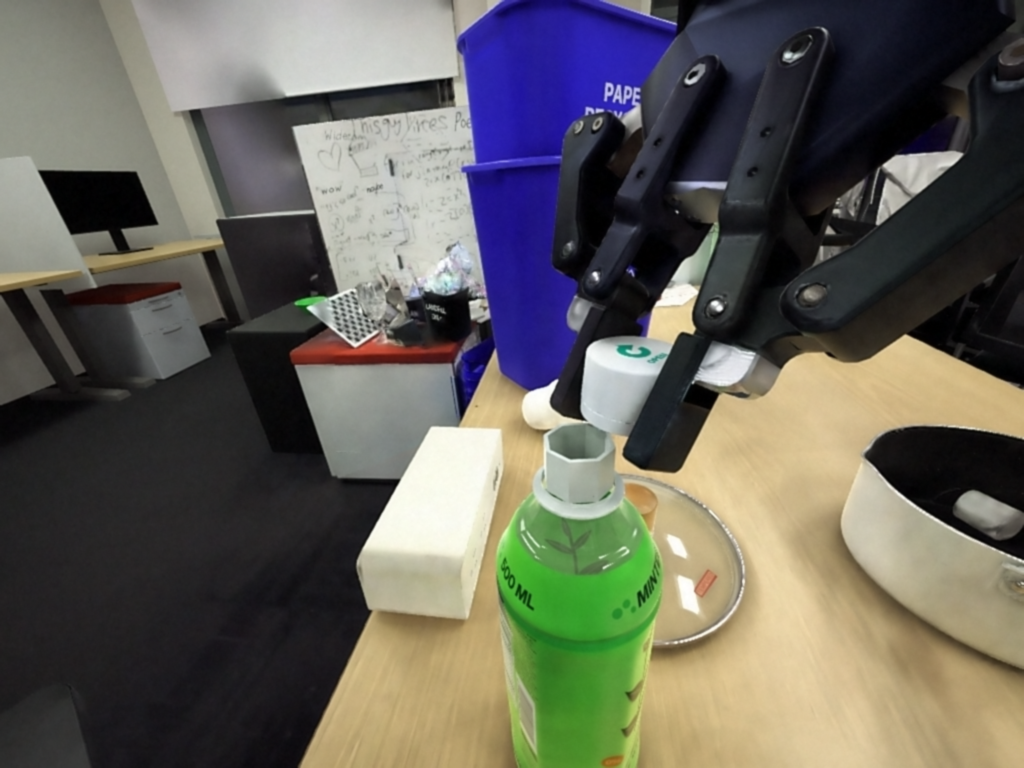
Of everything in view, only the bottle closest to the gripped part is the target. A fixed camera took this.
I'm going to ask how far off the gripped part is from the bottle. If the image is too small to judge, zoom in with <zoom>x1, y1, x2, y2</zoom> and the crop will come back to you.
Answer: <zoom>480, 320, 730, 570</zoom>
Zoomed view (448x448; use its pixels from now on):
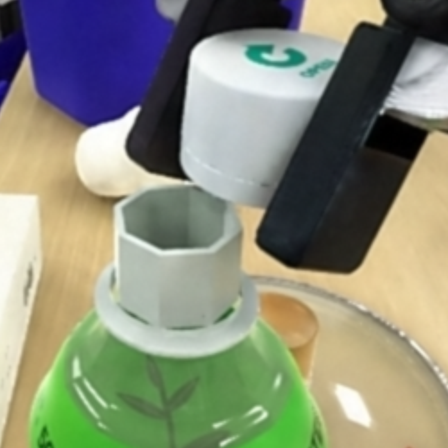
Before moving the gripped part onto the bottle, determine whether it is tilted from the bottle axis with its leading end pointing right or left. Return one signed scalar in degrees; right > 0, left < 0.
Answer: -3
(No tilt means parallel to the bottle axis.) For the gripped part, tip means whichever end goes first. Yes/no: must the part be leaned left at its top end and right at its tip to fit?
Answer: yes
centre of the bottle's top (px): (176, 216)
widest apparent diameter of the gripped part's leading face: 176 px
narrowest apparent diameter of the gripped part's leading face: 82 px
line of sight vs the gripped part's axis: 61 degrees
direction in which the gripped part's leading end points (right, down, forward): [0.00, 0.90, 0.45]
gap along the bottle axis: 12 mm
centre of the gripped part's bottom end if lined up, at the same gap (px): (177, 160)
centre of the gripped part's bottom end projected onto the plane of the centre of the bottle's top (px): (260, 222)
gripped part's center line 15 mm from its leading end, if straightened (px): (271, 88)
